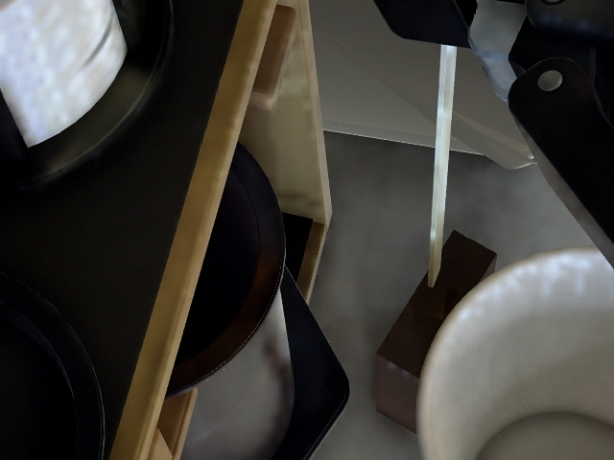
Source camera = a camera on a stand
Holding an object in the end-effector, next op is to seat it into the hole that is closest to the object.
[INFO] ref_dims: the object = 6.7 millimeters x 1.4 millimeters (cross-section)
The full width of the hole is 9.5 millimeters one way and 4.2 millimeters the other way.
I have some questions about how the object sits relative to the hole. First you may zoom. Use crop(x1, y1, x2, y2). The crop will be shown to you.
crop(400, 230, 500, 330)
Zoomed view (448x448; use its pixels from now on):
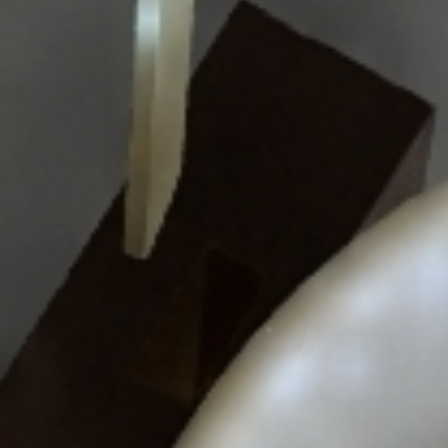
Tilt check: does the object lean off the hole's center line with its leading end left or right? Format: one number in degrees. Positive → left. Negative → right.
0
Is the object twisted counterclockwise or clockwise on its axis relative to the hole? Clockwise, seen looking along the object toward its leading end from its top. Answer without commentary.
counterclockwise
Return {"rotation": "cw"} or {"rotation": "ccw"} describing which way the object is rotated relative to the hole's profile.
{"rotation": "ccw"}
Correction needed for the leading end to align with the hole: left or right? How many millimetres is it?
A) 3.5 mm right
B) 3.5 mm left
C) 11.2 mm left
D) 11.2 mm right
A
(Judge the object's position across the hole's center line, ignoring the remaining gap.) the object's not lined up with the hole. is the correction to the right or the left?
to the right
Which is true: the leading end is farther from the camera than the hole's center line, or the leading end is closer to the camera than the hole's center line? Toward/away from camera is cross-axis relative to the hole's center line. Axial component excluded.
farther
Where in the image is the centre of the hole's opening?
[200, 324]
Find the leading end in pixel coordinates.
[152, 217]
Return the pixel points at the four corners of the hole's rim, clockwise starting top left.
[209, 245], [268, 278], [190, 404], [131, 370]
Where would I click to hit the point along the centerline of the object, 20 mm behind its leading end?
[159, 104]
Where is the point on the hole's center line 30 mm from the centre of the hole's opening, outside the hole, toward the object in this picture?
[215, 161]
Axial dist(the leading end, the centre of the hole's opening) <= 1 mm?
no
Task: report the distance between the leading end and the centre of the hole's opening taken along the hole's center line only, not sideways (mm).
8.6
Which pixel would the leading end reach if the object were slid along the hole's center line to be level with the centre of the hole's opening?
[148, 262]
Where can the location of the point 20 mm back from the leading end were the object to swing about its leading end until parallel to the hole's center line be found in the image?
[160, 105]
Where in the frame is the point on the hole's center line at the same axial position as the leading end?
[204, 279]
